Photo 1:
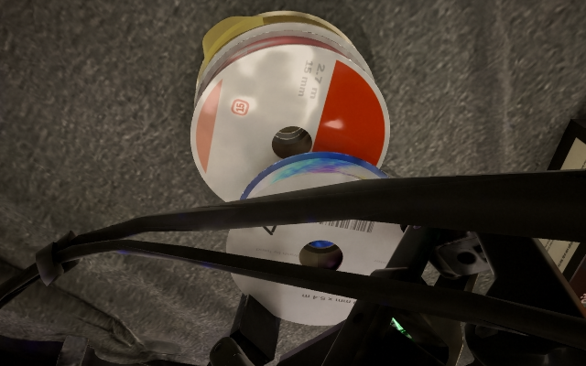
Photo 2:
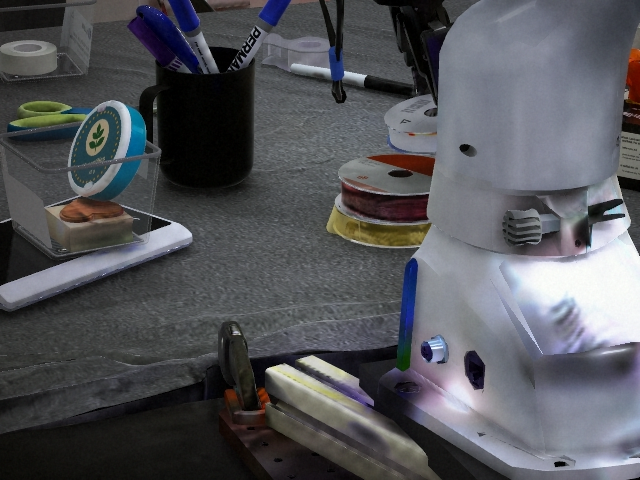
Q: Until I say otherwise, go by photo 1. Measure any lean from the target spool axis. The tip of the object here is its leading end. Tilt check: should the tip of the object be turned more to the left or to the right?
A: left
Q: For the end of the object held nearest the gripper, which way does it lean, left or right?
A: left
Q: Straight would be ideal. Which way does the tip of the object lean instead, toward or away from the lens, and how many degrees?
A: Away from the lens, 7°
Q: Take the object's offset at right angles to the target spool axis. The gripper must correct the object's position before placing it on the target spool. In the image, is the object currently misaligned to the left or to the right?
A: To the right
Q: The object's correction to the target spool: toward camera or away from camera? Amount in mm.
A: Toward camera, 29.3 mm.
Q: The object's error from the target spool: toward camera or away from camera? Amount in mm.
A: Away from camera, 29.3 mm.
